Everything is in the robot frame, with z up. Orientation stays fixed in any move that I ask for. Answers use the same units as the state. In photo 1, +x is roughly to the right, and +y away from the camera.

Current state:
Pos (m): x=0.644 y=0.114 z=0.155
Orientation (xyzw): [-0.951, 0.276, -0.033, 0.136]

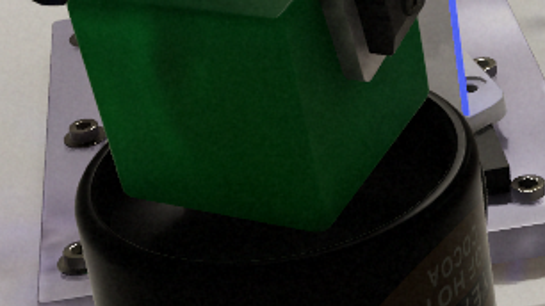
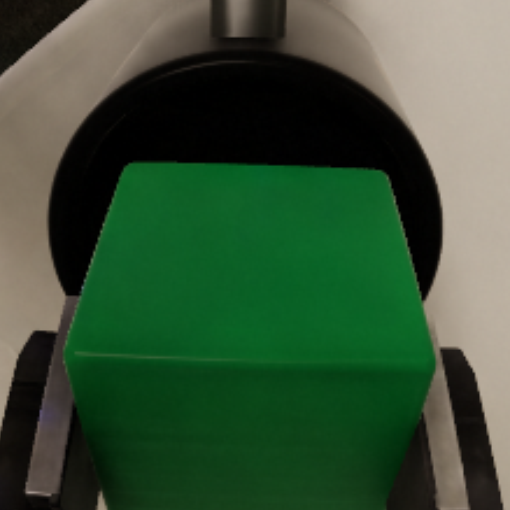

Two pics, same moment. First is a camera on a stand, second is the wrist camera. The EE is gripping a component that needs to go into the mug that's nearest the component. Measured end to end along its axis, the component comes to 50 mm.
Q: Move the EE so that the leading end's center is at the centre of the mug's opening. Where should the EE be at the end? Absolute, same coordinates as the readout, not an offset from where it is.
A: x=0.642 y=0.115 z=0.151
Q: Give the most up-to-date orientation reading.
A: [-0.951, 0.276, -0.033, 0.136]
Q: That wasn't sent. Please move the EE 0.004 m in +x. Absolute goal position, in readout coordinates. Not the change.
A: x=0.648 y=0.114 z=0.155
